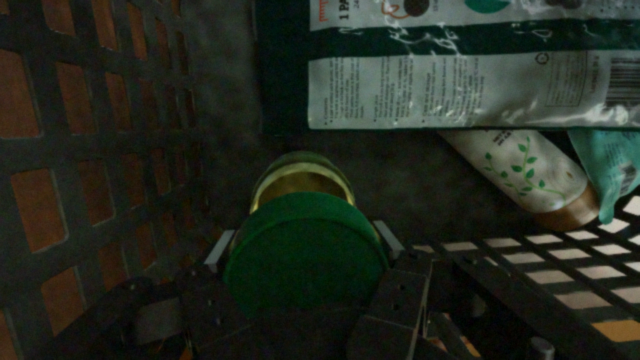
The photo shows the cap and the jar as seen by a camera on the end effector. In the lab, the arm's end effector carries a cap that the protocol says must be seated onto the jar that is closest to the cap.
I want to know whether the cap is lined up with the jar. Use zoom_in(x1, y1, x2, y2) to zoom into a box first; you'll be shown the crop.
zoom_in(180, 80, 460, 360)
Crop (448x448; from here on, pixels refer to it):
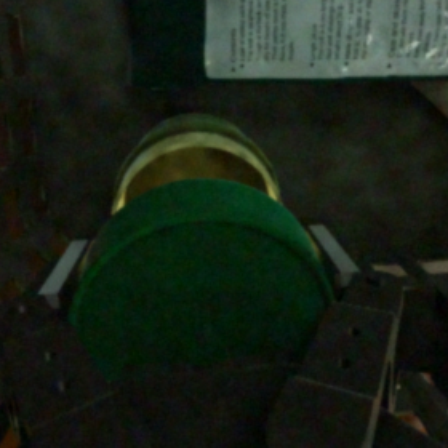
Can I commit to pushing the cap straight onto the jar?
No. Tilt the cap's tail end 4° nearer to the camera, pivoting on its leading end. Shift the cap 8.1 mm nearer to the camera. Then guide it straight on.
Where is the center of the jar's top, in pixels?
(198, 227)
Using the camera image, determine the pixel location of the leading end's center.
(202, 289)
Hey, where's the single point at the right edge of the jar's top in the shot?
(285, 220)
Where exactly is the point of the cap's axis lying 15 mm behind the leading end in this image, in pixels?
(204, 321)
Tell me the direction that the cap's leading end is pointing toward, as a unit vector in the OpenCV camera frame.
[-0.07, -0.27, 0.96]
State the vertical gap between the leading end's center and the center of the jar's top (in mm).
29.9
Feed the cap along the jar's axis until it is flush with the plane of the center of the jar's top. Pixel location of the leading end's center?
(199, 249)
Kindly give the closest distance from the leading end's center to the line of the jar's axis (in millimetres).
8.1
